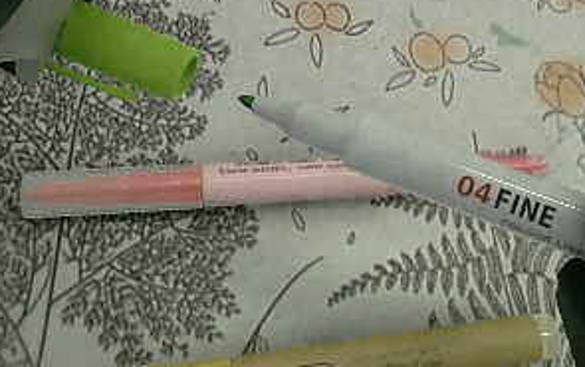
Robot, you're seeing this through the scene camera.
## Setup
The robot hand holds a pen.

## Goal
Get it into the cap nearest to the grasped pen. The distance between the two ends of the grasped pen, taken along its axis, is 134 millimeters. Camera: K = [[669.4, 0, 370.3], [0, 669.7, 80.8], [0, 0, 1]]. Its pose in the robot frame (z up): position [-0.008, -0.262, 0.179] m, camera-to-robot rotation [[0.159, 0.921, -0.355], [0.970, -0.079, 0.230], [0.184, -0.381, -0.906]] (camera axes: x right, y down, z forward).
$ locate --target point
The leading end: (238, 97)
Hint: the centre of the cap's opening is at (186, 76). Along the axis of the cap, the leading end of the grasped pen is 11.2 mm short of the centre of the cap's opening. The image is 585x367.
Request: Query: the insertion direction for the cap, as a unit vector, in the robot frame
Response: [-0.50, -0.87, 0.00]

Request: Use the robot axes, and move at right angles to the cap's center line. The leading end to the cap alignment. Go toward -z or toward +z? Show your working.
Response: Move toward the bottom of the picture ≈ 0.2 mm, along [0.82, -0.47, -0.33]
Move away from the viewer ≈ 3.4 mm, along [-0.29, 0.16, -0.94]
z: 0.2 × -0.33 + 3.4 × -0.94 = -3.3 mm
=> -z

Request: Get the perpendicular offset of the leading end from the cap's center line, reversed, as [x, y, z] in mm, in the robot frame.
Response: [-0.8, 0.5, -3.3]

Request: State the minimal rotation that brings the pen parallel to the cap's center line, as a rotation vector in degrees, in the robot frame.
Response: [-12, 7, 2]

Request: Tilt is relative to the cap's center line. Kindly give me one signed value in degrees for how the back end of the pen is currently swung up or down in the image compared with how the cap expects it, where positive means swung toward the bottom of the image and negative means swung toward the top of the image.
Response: -2°

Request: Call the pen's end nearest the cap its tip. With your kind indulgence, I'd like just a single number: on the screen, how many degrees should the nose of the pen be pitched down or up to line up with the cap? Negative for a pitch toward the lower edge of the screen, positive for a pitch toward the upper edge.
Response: +2°

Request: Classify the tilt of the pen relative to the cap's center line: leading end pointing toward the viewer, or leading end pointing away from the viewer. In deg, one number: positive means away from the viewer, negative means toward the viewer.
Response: 13

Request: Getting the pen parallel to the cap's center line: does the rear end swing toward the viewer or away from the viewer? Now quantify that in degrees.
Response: Away, 13°

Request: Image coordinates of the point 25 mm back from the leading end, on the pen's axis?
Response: (362, 143)

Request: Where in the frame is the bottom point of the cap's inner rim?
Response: (177, 96)

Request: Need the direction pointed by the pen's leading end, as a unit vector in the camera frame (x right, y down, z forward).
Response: [-0.92, -0.33, 0.20]

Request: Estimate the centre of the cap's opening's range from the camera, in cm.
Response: 13.2 cm

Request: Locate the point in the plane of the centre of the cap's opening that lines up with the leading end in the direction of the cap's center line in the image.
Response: (182, 73)

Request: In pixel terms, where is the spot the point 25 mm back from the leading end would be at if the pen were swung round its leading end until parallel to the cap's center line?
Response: (361, 150)
